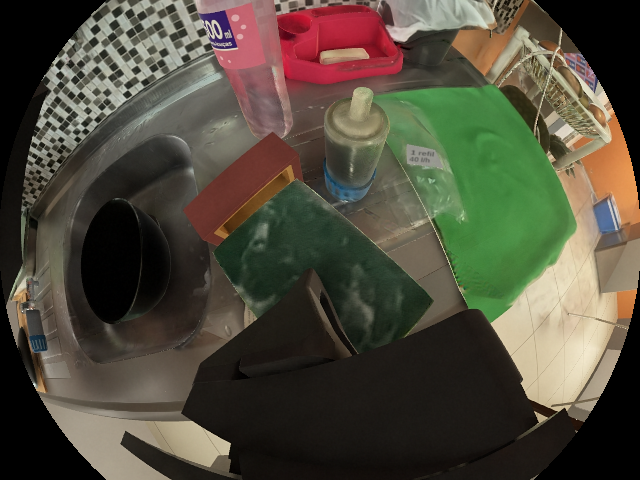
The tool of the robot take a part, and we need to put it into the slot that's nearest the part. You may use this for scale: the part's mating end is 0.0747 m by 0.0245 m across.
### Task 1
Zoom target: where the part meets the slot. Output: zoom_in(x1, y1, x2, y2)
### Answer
zoom_in(80, 80, 400, 400)
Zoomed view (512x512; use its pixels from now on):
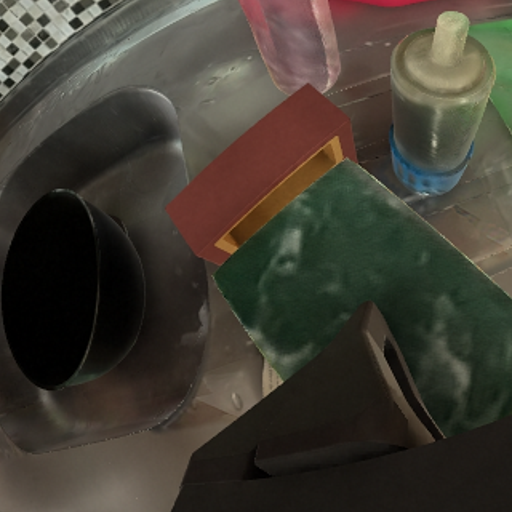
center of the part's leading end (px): (287, 225)
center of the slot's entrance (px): (282, 197)
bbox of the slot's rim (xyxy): [222, 142, 336, 249]
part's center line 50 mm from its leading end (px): (362, 309)
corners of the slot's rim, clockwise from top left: (222, 239), (330, 142), (336, 163), (240, 249)
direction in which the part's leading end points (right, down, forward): [-0.67, -0.65, 0.36]
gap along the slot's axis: 29.1 mm
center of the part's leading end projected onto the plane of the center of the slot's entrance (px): (249, 182)
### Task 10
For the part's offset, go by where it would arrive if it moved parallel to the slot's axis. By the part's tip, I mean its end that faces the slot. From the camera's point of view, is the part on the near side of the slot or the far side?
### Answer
The near side.
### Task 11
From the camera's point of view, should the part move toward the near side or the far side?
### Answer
Toward the far side.
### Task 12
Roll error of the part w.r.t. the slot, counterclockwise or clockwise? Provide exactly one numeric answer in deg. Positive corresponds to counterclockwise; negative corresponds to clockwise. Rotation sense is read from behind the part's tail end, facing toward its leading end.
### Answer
-2
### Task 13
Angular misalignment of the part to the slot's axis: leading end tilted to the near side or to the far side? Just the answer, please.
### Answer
far side
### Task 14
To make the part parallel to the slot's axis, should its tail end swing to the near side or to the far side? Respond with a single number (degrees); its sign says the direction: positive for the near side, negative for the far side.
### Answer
-13
